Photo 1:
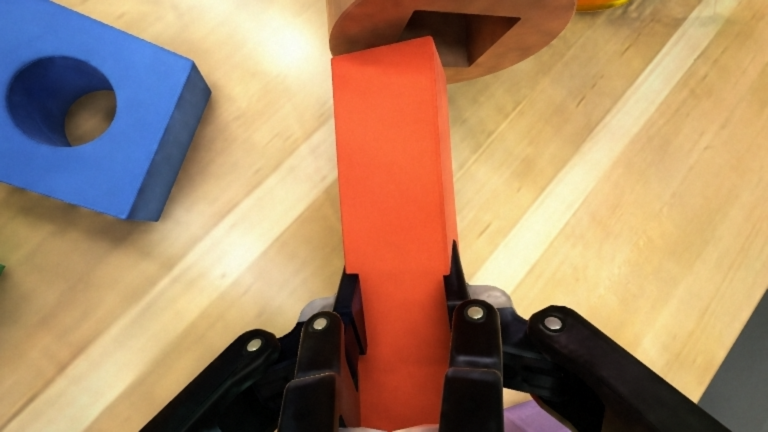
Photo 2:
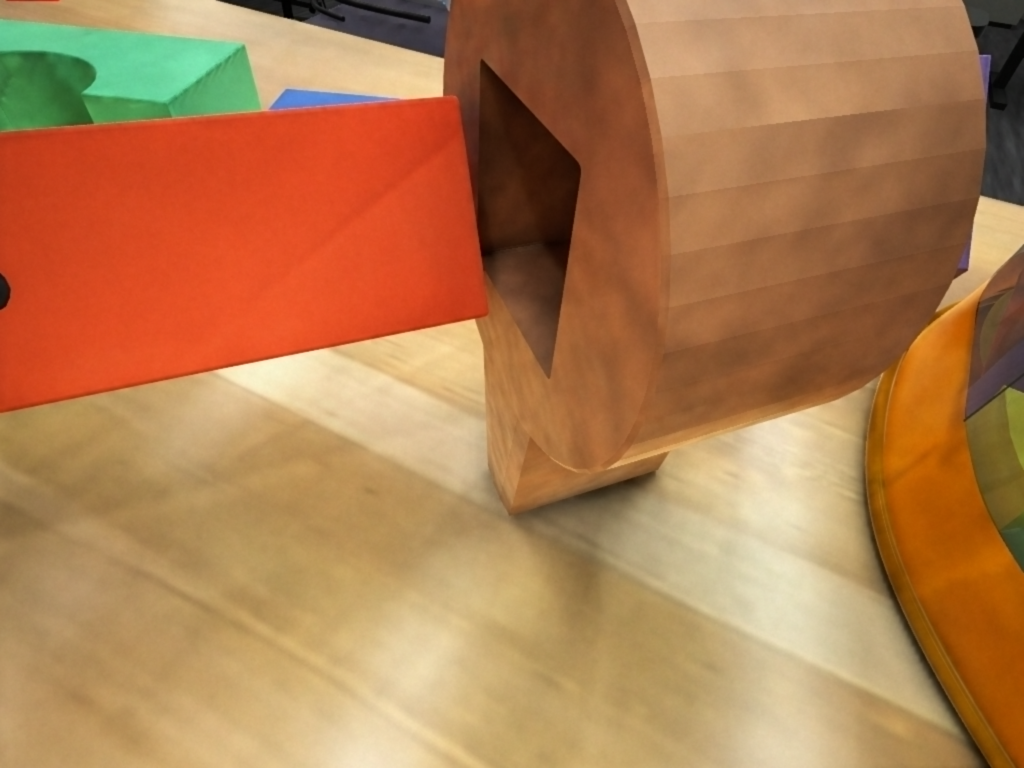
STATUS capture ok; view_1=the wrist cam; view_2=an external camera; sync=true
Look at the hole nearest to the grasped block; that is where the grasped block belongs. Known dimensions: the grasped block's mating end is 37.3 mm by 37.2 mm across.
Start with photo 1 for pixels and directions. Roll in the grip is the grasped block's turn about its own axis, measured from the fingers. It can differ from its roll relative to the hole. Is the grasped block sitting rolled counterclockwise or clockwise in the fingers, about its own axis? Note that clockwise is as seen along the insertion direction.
counterclockwise
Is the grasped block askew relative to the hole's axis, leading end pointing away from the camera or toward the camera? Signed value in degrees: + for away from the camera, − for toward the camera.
0
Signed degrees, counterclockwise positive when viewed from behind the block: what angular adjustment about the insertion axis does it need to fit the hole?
-31
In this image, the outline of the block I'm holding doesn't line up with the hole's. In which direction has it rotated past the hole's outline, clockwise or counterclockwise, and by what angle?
Counterclockwise, 31°.
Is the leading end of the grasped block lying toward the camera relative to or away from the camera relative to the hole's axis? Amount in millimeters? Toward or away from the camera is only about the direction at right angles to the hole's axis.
away, 0.4 mm
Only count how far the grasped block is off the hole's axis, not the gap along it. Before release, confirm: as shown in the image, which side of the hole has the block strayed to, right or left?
Left
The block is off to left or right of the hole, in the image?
Left
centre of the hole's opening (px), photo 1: [446, 43]
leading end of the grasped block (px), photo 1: [392, 66]
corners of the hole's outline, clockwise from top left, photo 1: [414, 9], [523, 17], [468, 67], [383, 65]
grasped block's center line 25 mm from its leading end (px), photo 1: [397, 130]
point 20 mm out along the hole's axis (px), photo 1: [450, 95]
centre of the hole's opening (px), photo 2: [515, 222]
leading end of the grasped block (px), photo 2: [450, 213]
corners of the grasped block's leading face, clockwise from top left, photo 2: [417, 127], [459, 92], [491, 316], [444, 295]
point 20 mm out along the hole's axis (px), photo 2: [401, 240]
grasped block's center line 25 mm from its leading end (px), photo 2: [322, 231]
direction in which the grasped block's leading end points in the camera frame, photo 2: [0.93, -0.22, 0.28]
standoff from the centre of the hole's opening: 5.8 mm
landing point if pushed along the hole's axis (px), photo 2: [478, 209]
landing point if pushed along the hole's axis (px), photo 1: [391, 52]
